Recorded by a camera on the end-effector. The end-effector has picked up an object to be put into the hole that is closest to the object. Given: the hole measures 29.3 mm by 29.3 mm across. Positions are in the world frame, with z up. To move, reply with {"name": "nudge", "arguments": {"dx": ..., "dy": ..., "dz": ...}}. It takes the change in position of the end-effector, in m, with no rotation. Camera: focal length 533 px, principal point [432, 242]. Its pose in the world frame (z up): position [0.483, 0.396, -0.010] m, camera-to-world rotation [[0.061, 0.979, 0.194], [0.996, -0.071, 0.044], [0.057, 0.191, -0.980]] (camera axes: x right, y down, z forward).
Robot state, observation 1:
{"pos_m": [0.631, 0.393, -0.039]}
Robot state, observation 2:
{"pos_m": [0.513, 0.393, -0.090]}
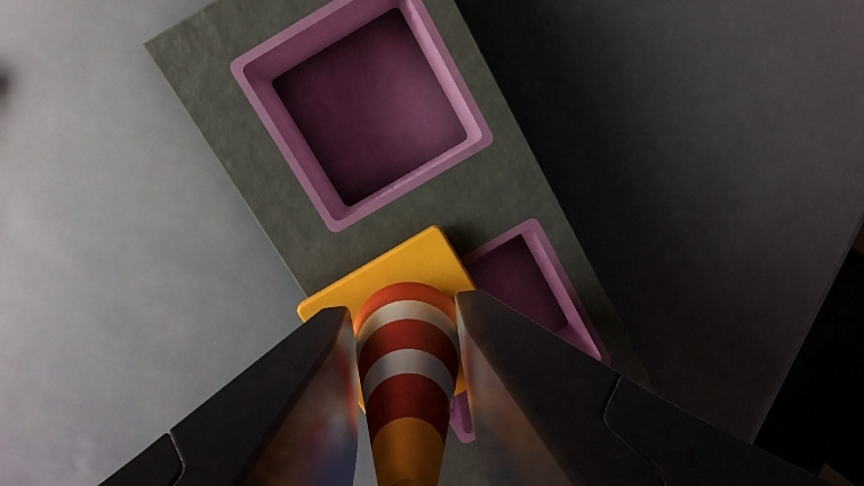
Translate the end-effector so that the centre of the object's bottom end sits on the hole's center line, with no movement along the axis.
{"name": "nudge", "arguments": {"dx": 0.003, "dy": 0.016, "dz": 0.000}}

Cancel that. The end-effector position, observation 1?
[0.631, 0.393, -0.039]
